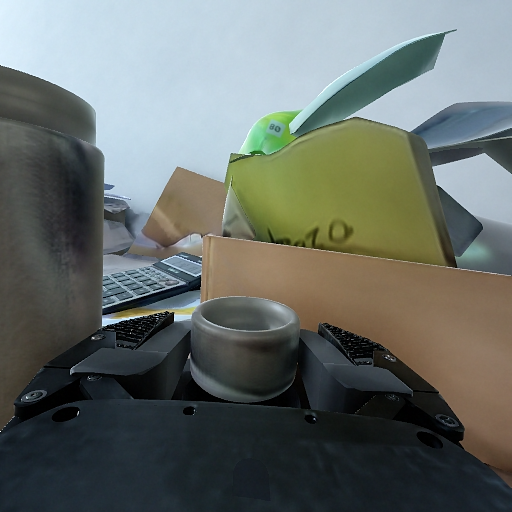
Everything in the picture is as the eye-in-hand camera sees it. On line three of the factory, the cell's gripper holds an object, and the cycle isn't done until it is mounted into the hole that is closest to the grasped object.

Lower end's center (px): [243, 369]
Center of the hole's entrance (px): [241, 394]
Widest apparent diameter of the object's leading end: 101 px
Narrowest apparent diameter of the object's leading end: 59 px
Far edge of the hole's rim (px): [244, 363]
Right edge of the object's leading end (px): [293, 372]
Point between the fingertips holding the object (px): [245, 325]
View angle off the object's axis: 59°
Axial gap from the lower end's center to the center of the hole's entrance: 6 mm
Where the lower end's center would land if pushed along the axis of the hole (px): [242, 378]
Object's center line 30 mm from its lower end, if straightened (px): [246, 321]
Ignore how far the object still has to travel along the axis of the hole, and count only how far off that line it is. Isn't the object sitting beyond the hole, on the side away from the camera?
Yes
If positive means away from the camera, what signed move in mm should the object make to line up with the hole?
-15 mm
